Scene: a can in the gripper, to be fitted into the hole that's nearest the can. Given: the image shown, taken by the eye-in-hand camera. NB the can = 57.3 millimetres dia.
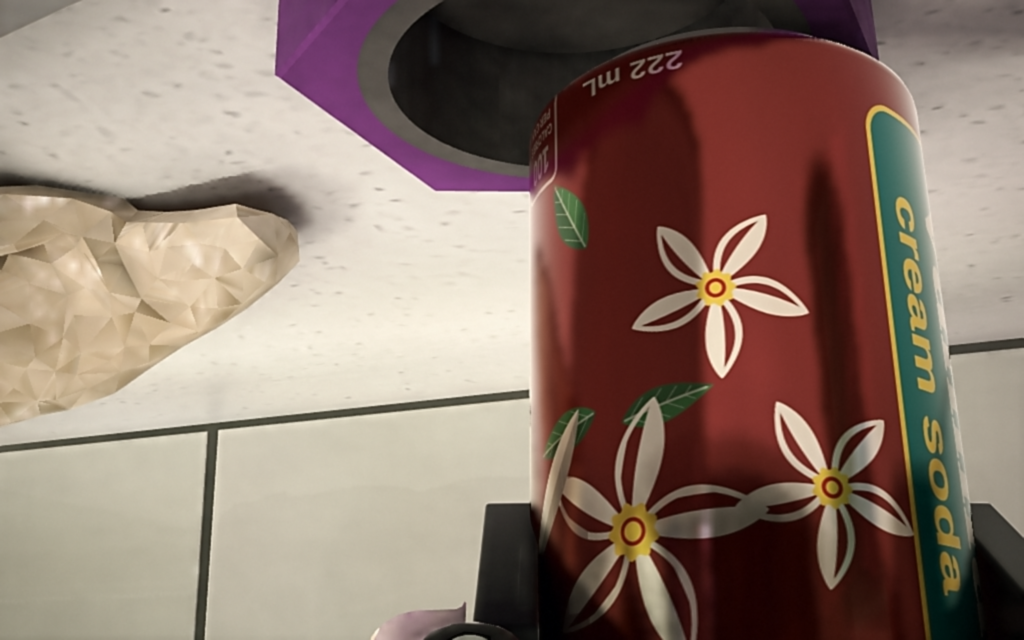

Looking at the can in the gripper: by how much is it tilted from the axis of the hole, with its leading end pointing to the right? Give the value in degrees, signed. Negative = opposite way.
+1

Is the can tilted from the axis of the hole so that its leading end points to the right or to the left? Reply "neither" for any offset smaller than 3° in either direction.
neither

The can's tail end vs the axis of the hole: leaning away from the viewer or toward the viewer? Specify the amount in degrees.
2° toward

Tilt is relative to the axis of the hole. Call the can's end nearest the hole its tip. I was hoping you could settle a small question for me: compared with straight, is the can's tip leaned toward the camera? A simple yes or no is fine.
No

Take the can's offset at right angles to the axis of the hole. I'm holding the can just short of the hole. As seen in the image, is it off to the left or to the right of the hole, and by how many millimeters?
To the right, 20 mm

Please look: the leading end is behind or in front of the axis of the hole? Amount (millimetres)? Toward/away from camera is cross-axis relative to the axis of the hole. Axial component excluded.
6 mm behind

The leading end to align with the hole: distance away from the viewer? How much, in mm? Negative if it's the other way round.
-6
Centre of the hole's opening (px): (582, 81)
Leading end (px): (715, 112)
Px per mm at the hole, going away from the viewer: 3.4
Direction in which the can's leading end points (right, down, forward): [0.00, -0.94, 0.35]
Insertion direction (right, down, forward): [-0.02, -0.95, 0.32]
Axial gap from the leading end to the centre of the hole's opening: 4 mm
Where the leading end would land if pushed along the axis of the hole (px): (713, 88)
